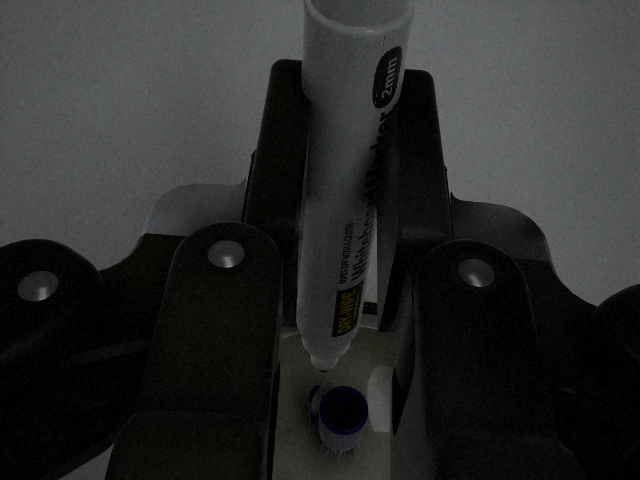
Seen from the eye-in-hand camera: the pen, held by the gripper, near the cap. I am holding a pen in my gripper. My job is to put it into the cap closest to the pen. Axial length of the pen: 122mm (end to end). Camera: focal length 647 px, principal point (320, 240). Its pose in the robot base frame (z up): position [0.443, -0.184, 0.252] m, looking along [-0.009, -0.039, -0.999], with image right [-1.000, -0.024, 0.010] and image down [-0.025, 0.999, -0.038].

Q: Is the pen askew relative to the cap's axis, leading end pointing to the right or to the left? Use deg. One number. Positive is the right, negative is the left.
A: 0
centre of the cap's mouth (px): (343, 409)

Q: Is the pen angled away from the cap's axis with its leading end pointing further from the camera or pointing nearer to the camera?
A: nearer

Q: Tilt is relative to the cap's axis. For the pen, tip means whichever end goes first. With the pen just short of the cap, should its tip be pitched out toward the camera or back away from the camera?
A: Back away from the camera

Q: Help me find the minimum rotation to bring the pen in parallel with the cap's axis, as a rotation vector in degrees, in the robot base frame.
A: [-4, 1, 0]
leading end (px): (323, 369)
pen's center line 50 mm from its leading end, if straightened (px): (329, 285)

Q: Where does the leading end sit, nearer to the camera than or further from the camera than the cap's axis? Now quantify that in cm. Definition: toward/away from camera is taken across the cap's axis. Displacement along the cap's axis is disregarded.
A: 0.00 cm

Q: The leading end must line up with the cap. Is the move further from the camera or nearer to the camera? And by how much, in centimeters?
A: 0.00 cm

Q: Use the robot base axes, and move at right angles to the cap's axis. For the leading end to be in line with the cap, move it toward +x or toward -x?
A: -x
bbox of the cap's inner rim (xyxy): [323, 389, 364, 430]
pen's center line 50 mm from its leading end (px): (333, 270)

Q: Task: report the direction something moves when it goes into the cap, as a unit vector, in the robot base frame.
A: [0.00, 0.49, -0.87]
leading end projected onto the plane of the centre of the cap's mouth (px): (320, 406)

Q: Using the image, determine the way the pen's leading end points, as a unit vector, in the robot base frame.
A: [0.02, 0.55, -0.83]
